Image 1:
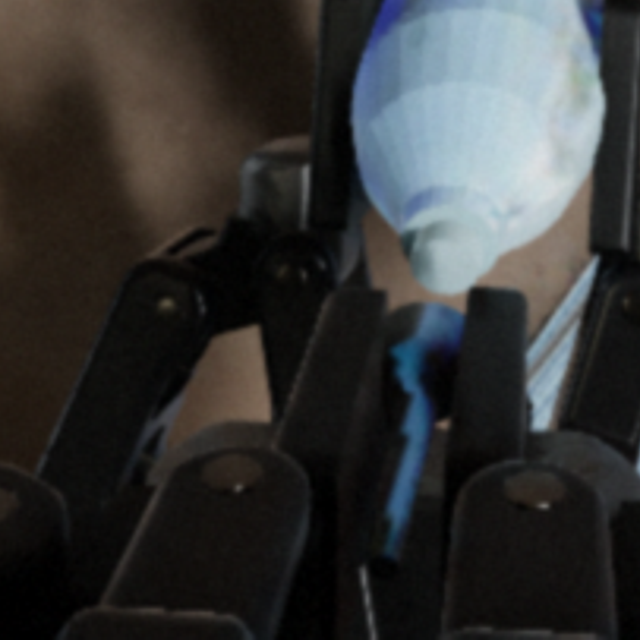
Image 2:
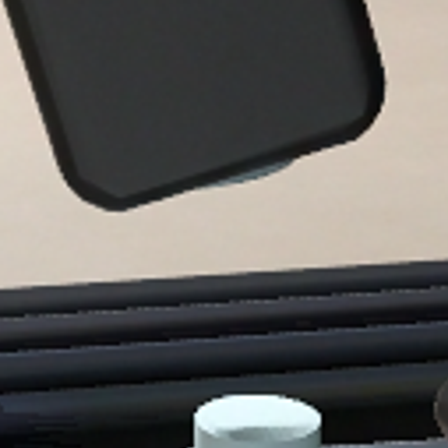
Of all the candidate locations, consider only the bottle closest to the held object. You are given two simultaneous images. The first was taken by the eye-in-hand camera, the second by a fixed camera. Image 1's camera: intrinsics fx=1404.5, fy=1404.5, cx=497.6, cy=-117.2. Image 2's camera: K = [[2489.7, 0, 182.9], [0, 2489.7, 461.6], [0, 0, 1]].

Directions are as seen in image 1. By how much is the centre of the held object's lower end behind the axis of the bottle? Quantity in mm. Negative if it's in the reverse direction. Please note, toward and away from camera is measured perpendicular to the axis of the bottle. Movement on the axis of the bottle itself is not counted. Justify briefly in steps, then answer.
Image 1: leading end at [427, 349], bottle at [444, 267]
Image 2: leading end at [202, 163], bottle at [257, 418]
Let g be the gap along the axis, d the offset away from image 1's camera, and s the offset to the right in image 1
s ≈ 0.1 mm
In image 1 it looks 9.3 mm out along the axis: 0.68 g + 0.74 d = 9.3
In image 2 it looks 17.3 mm out along the axis: 0.93 g - 0.04 d + 0.38 s = 17.3
Solving: g = 18.4 mm, d = -4.3 mm
Answer: -4.3

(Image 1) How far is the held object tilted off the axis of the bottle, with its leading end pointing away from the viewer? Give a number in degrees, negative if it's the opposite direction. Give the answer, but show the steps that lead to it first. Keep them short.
If it were straight, the held object would be seen about 46° from end-on
It's seen about 38° from end-on
Its rear end leans 46 - 38 = 8° toward the viewer, so its leading end points away from the viewer
Answer: 8

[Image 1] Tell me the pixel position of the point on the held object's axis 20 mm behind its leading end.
[400, 475]

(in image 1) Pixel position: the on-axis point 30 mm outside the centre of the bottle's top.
[402, 456]

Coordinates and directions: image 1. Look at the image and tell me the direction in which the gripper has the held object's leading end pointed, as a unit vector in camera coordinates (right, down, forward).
[0.09, -0.32, 0.94]

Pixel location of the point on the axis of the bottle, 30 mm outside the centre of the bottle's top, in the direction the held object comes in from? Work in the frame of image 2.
[272, 1]

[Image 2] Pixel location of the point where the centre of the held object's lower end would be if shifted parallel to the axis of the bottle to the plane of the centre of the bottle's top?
[196, 413]

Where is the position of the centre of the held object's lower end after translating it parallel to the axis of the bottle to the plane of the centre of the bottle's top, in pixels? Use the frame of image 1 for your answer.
[451, 241]

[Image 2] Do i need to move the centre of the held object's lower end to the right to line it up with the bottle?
Yes

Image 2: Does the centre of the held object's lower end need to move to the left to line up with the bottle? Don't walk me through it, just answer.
No
